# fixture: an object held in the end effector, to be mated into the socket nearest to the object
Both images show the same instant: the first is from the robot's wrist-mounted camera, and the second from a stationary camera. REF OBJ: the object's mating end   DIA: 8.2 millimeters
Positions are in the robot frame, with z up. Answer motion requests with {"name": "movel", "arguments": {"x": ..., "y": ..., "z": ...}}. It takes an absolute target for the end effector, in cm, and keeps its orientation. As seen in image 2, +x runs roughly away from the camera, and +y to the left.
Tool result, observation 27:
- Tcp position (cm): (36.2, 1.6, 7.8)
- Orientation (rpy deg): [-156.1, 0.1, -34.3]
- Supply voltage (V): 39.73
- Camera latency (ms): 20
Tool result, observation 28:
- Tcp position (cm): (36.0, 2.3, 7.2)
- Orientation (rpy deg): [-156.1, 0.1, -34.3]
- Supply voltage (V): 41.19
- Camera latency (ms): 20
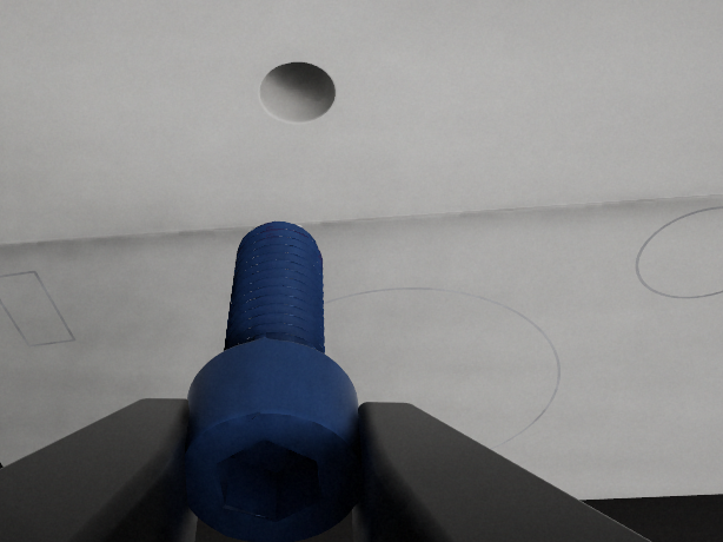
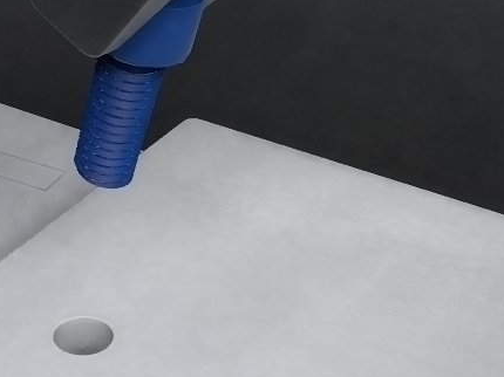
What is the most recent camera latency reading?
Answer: 20 ms
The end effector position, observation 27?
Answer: (36.2, 1.6, 7.8)
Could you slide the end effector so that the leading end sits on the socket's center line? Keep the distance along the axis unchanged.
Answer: {"name": "movel", "arguments": {"x": 36.0, "y": 2.6, "z": 7.2}}
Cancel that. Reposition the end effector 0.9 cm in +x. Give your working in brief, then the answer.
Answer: Now at (36.0, 2.3, 7.2)
Move by (0.9, 0.0, 0.0)
x: 36.0 + 0.9 = 36.9
y: 2.3 + 0.0 = 2.3
z: 7.2 + 0.0 = 7.2
Answer: {"name": "movel", "arguments": {"x": 36.9, "y": 2.3, "z": 7.2}}
